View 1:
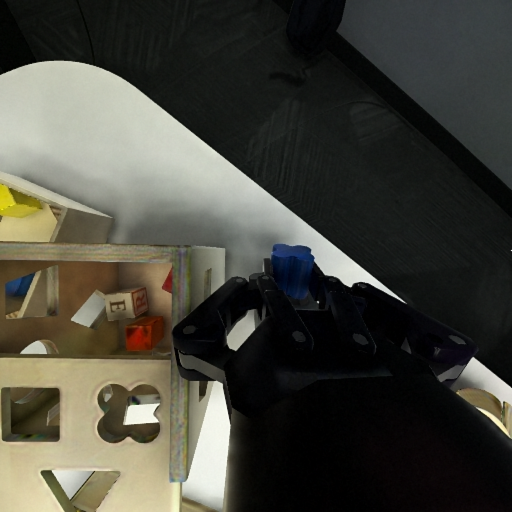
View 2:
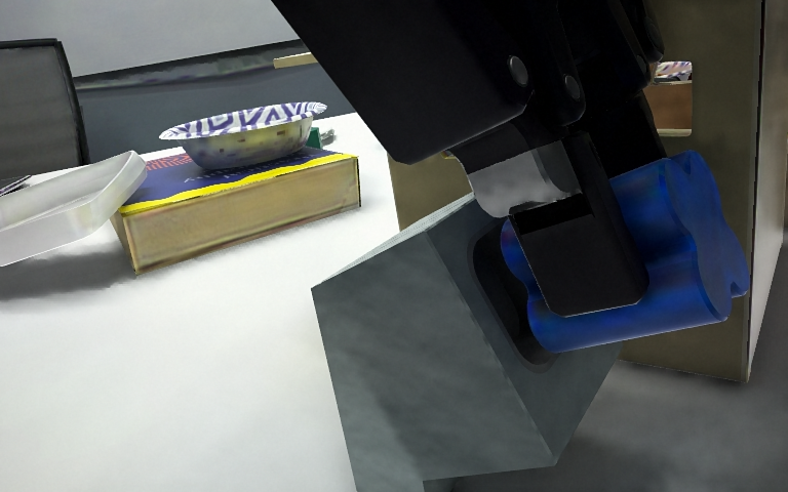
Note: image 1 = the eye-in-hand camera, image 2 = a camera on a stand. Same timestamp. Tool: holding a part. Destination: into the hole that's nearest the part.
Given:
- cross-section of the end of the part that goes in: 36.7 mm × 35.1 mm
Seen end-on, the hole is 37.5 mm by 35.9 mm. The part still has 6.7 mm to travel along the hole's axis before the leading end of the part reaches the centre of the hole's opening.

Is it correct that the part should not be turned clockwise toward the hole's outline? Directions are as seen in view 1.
Yes
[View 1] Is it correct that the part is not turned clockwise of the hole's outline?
No
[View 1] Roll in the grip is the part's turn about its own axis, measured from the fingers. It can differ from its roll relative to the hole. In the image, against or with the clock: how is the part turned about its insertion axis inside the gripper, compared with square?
with the clock
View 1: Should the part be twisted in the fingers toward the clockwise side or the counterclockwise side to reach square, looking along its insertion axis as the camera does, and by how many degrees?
the counterclockwise side, 7 degrees
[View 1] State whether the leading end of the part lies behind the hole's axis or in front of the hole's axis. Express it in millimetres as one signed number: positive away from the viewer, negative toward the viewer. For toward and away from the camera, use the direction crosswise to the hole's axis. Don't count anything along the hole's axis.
0
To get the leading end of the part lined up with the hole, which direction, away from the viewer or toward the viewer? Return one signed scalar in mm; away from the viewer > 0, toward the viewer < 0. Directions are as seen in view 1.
0
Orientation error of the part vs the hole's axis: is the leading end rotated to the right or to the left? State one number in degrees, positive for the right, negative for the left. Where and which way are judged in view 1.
+1
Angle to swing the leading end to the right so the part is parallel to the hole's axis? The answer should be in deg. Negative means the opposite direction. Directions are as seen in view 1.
-1
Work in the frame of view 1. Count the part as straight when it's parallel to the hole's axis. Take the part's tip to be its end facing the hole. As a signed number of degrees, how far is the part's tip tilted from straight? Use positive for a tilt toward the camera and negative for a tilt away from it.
+4°
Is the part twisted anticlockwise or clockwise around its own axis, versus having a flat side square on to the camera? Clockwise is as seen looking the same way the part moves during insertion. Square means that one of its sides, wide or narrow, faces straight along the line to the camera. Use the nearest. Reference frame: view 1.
Anticlockwise
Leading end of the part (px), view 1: [287, 287]
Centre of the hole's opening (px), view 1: [286, 292]
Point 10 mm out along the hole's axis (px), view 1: [287, 284]
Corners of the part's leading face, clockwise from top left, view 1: [270, 277], [304, 280], [308, 300], [267, 296]
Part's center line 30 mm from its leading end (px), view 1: [290, 260]
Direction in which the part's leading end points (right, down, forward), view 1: [-0.04, 0.91, 0.40]
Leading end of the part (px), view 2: [549, 275]
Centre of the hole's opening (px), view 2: [529, 284]
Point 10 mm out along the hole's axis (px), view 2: [561, 272]
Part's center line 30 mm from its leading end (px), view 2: [664, 242]
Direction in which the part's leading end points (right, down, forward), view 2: [-0.69, 0.28, 0.67]
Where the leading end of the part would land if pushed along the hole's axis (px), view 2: [528, 282]
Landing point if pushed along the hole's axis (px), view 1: [286, 293]
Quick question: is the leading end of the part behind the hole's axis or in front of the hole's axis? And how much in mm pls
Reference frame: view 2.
0 mm
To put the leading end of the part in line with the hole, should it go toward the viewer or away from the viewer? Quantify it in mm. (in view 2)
0 mm
